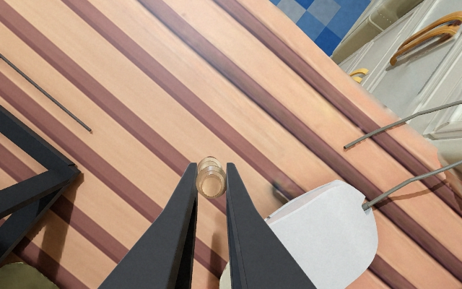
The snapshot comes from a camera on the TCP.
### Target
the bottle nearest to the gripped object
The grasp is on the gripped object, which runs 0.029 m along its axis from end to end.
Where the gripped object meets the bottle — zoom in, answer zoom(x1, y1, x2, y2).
zoom(160, 140, 260, 240)
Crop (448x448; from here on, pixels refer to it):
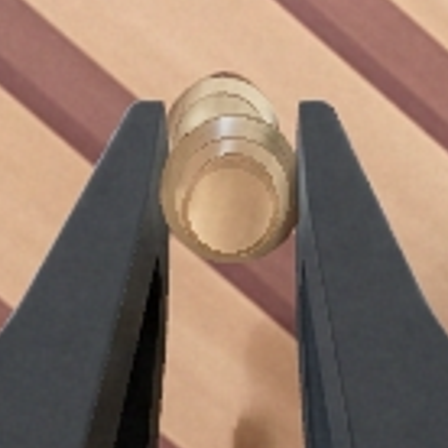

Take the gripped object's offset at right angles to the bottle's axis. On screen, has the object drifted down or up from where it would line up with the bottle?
Down

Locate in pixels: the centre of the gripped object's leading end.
(235, 178)

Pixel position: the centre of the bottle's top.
(221, 142)

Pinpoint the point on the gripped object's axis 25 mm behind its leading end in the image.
(230, 204)

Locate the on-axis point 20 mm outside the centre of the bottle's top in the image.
(218, 160)

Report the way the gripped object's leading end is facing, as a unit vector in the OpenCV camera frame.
[-0.06, 0.06, 1.00]

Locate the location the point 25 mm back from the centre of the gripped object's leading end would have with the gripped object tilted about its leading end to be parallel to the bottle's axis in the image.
(234, 210)

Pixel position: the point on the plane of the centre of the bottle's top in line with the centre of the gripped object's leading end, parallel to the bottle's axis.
(235, 176)
